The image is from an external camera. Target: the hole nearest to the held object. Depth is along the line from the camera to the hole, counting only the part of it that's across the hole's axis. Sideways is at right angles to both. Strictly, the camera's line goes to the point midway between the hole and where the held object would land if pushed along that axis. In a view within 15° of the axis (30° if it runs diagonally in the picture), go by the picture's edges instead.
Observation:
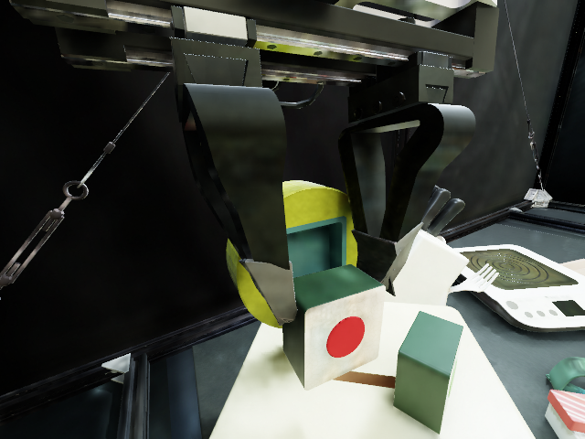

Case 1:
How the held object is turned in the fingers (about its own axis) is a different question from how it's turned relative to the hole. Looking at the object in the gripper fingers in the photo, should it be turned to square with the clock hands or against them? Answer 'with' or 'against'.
against
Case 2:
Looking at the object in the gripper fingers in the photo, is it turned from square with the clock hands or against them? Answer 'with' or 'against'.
with
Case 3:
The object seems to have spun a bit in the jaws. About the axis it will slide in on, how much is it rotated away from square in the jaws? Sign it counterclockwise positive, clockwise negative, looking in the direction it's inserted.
-2°
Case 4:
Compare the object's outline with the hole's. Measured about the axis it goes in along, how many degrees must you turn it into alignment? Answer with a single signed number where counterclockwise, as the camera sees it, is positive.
+3 degrees
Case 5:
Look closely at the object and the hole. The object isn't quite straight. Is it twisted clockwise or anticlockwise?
clockwise
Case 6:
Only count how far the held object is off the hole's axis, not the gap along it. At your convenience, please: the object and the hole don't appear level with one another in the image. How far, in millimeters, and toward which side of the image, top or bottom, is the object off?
Toward the bottom, 14.1 mm
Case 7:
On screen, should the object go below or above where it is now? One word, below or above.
above
